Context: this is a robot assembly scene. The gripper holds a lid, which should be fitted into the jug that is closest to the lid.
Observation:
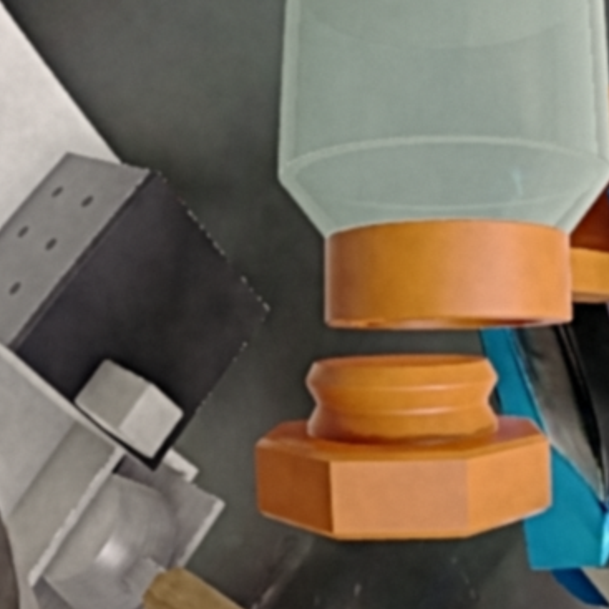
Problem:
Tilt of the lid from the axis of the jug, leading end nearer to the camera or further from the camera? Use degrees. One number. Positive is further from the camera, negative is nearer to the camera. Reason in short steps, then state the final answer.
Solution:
If it were straight, the lid would be seen about 90° from end-on
It's seen about 94° from end-on
Its back end leans 94 - 90 = 4° further from the camera, so its leading end points nearer to the camera
=> -4
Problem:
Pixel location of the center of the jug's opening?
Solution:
[448, 323]
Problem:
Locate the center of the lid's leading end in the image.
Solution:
[400, 360]
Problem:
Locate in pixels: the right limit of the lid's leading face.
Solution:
[492, 358]
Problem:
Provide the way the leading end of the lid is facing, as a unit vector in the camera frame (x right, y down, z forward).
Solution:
[-0.03, -0.99, 0.10]
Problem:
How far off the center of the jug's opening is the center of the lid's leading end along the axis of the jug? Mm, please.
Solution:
6.0 mm
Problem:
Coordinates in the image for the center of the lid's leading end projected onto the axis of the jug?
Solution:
[449, 360]
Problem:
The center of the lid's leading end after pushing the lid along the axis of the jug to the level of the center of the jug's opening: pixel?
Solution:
[400, 323]
